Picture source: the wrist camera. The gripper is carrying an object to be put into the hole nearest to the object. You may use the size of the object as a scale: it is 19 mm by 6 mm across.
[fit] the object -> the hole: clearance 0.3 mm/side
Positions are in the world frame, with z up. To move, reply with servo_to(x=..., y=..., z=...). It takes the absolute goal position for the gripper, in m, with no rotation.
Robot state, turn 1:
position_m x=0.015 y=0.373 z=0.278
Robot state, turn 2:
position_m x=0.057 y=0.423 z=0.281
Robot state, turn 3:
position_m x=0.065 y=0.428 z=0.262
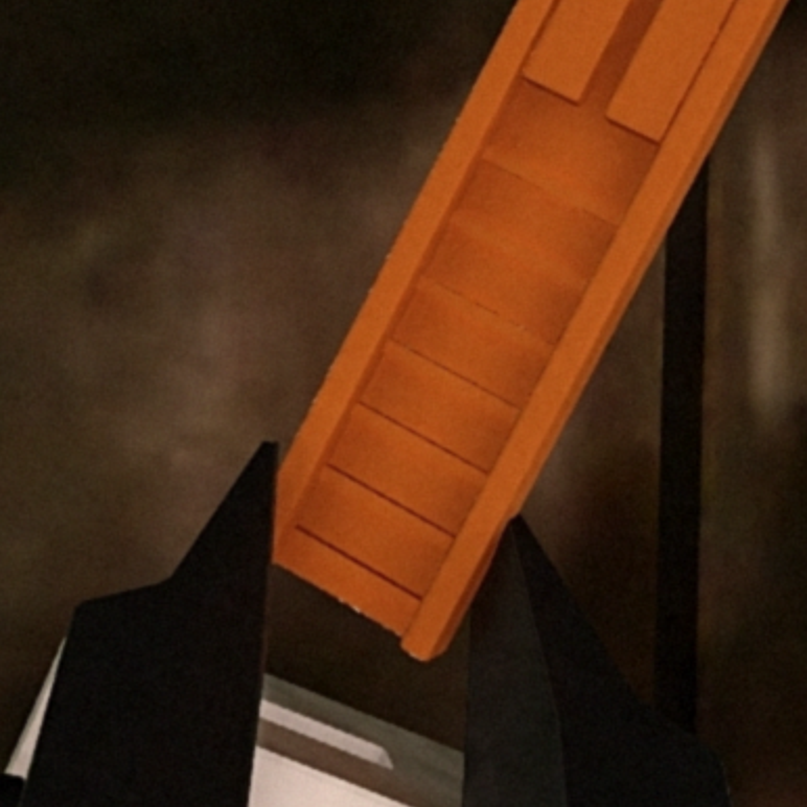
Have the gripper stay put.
servo_to(x=0.065, y=0.428, z=0.262)
